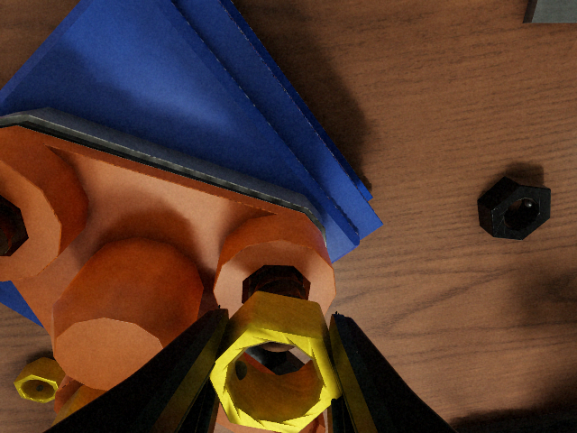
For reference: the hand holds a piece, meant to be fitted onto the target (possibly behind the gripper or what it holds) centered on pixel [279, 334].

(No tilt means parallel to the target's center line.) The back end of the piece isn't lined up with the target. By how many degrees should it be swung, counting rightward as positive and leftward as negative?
+6°
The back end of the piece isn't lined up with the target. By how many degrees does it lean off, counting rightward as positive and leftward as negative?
-6°
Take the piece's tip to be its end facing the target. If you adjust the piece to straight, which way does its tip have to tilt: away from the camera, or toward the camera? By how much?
Toward the camera, 12 degrees
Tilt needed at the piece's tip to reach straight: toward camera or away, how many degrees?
Toward, 12°
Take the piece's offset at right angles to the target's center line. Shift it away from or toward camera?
Away
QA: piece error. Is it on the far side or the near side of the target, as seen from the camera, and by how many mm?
Near side, 2.4 mm
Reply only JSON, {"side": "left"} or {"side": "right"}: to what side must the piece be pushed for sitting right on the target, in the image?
{"side": "right"}
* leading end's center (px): [277, 341]
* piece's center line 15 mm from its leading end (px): [274, 380]
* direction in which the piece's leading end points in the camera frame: [0.02, -0.27, 0.96]
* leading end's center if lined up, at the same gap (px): [280, 346]
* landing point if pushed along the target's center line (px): [276, 328]
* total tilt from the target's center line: 13 deg
